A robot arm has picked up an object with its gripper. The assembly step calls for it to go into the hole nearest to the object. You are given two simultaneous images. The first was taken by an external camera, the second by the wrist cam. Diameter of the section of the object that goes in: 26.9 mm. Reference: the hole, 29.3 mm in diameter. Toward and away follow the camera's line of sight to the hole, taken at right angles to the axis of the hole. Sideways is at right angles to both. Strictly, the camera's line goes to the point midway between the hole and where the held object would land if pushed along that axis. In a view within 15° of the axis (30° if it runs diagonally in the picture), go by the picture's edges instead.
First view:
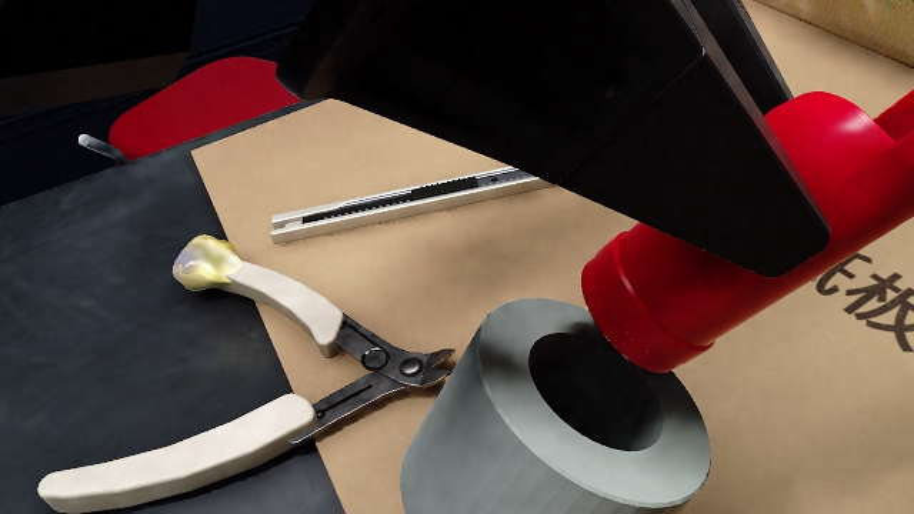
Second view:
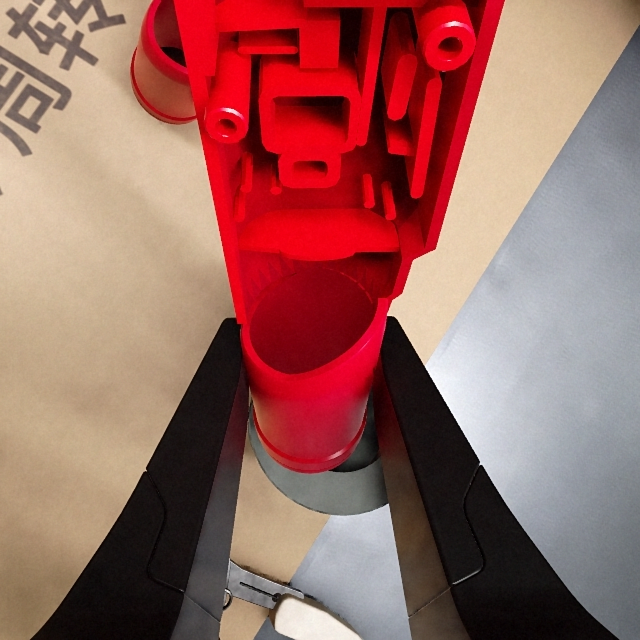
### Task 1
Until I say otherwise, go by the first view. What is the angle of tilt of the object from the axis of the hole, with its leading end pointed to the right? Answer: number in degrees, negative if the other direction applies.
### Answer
-15
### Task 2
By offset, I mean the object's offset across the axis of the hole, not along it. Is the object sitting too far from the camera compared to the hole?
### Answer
Yes
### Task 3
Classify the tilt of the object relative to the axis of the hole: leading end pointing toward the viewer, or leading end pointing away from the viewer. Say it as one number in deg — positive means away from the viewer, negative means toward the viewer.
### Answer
0
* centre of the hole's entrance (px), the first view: (596, 387)
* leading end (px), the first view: (628, 315)
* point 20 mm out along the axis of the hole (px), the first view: (652, 314)
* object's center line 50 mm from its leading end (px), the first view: (861, 145)
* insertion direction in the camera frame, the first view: [-0.40, 0.75, 0.53]
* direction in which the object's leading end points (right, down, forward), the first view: [-0.58, 0.57, 0.57]
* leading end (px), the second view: (309, 422)
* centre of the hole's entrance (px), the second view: (341, 416)
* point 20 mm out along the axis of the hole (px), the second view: (346, 405)
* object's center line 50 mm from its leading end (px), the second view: (311, 314)
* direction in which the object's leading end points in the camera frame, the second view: [-0.02, 0.53, 0.85]
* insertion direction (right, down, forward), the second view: [-0.01, 0.30, 0.95]
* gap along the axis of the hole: 12 mm
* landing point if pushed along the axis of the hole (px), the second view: (310, 428)
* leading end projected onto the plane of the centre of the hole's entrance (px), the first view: (596, 358)
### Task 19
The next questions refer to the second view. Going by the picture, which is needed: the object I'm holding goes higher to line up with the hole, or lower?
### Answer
higher
